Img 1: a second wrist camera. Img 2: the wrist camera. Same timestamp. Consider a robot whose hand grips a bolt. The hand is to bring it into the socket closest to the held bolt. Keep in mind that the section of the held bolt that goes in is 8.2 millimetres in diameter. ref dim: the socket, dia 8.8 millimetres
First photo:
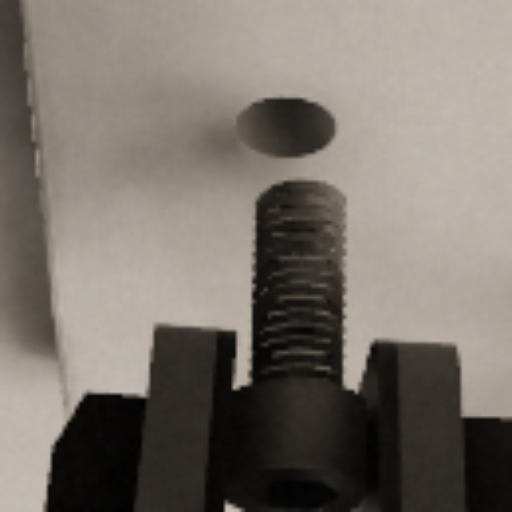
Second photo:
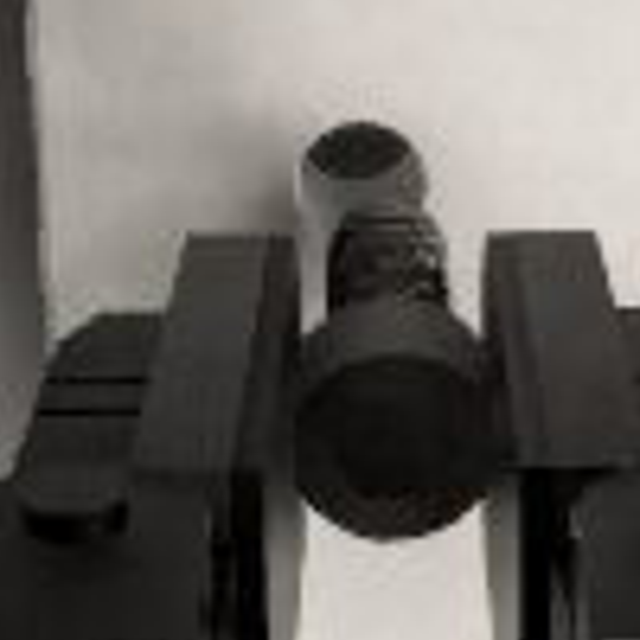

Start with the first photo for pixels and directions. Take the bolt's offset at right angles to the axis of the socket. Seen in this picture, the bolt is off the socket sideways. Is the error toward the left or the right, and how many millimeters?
Toward the right, 1 mm

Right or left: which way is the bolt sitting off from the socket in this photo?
right

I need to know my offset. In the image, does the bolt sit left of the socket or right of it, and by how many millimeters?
Right of it, 1 mm

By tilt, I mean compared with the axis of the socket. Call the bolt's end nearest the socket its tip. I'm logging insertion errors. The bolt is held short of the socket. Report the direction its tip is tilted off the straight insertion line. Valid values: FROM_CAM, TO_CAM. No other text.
TO_CAM

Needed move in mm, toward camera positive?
3 mm

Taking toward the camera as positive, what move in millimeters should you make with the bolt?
3 mm

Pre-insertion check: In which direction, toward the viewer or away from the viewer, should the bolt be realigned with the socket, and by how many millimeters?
Toward the viewer, 3 mm
